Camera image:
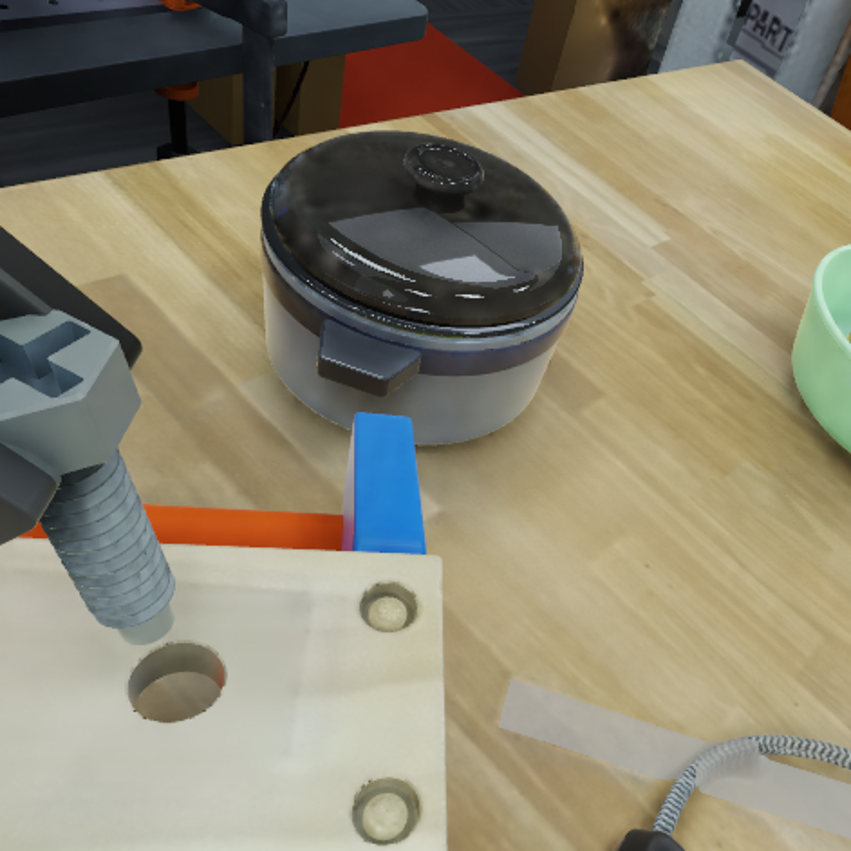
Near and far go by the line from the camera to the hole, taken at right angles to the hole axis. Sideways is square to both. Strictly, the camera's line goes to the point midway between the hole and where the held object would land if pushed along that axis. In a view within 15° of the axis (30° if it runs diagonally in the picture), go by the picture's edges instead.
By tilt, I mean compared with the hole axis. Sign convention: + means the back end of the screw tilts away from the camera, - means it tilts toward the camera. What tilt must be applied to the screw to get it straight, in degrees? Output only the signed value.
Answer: -5.3

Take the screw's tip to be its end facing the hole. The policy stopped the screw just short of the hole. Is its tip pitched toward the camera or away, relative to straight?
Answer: Its tip is pitched toward the camera.

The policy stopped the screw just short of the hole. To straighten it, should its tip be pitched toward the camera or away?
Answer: Its tip should be pitched away from the camera.

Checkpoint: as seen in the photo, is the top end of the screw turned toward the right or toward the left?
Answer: left

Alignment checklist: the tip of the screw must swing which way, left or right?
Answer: left

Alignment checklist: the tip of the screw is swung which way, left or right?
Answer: right

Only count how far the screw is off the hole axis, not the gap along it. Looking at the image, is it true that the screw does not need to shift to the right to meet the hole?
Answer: No

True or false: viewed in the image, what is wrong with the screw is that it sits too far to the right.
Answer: False
